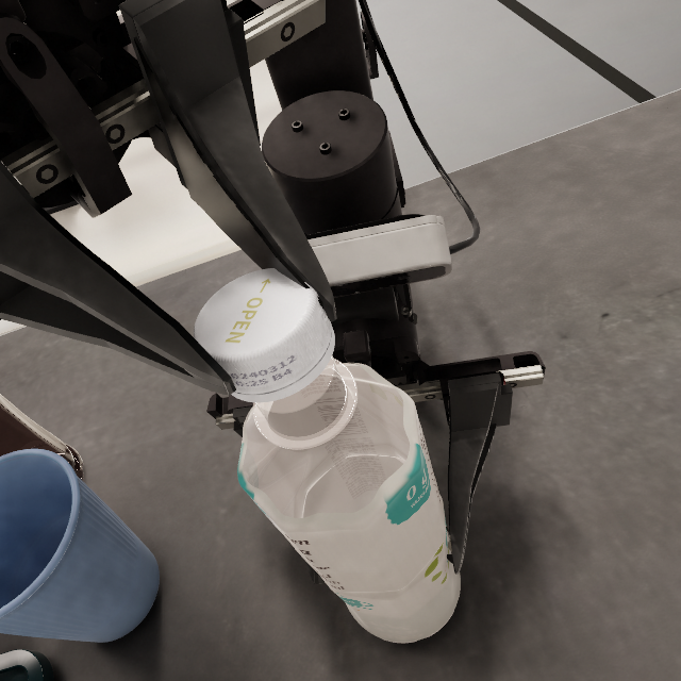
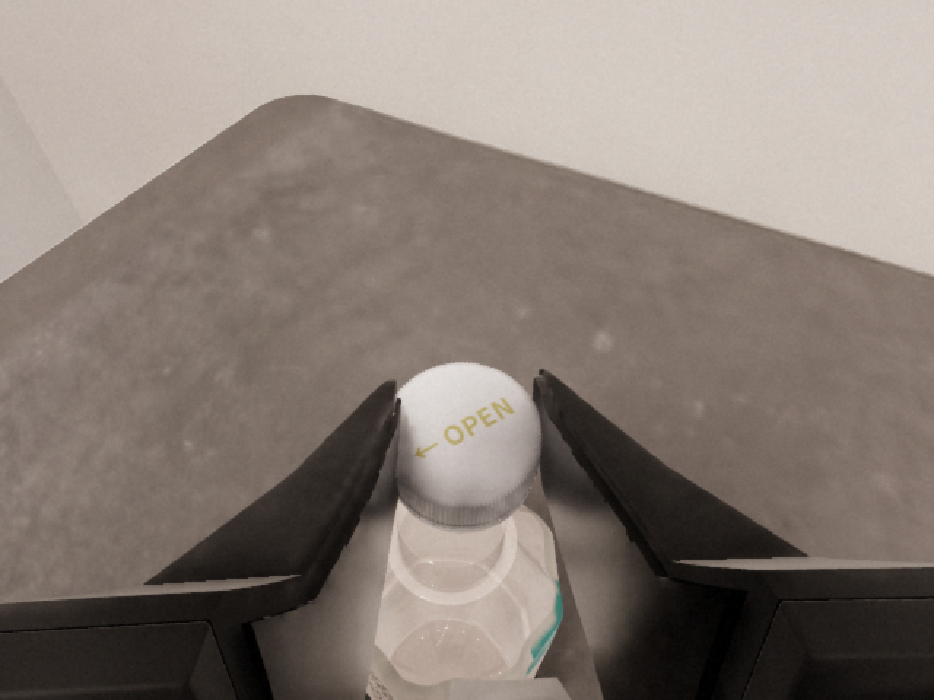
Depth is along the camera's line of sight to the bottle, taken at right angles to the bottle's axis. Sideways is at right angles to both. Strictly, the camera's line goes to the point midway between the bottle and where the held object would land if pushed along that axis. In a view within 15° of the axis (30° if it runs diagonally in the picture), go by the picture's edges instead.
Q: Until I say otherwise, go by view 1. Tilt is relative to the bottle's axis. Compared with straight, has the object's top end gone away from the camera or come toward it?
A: Away
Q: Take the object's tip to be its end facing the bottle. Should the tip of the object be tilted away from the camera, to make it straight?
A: Yes
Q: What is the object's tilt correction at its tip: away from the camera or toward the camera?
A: The tip needs 6° away from the camera.
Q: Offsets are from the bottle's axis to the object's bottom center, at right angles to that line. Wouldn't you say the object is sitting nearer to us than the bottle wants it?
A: Yes
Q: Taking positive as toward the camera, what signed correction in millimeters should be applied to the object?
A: -4.6 mm
